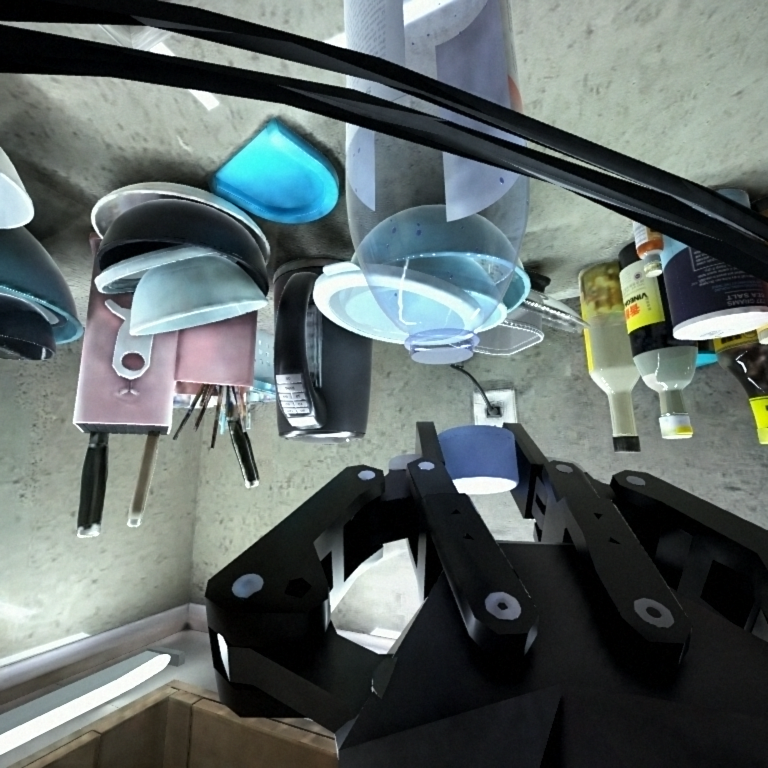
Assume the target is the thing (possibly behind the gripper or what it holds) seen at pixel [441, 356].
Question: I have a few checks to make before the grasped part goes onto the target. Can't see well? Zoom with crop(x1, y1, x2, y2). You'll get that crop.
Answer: crop(340, 280, 580, 520)
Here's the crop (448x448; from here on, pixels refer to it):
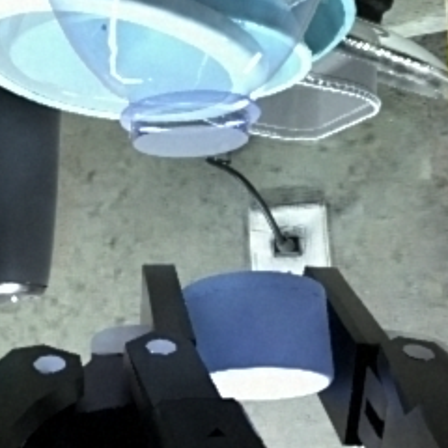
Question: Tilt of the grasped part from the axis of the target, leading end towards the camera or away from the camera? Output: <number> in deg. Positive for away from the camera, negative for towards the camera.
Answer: 15
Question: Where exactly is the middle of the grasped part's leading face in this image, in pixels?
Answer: (249, 295)
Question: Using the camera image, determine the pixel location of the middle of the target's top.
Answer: (190, 142)
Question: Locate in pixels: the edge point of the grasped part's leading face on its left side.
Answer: (176, 298)
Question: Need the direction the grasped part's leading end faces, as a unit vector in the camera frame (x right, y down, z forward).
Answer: [0.02, -0.89, 0.45]
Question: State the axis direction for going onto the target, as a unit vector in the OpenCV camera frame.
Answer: [-0.01, -0.98, 0.21]
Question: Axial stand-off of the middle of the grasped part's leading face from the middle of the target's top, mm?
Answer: 33.5 mm
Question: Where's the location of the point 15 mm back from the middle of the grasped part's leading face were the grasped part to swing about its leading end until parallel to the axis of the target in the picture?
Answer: (254, 369)
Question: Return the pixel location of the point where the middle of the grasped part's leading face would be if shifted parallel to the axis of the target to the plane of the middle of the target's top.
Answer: (240, 141)
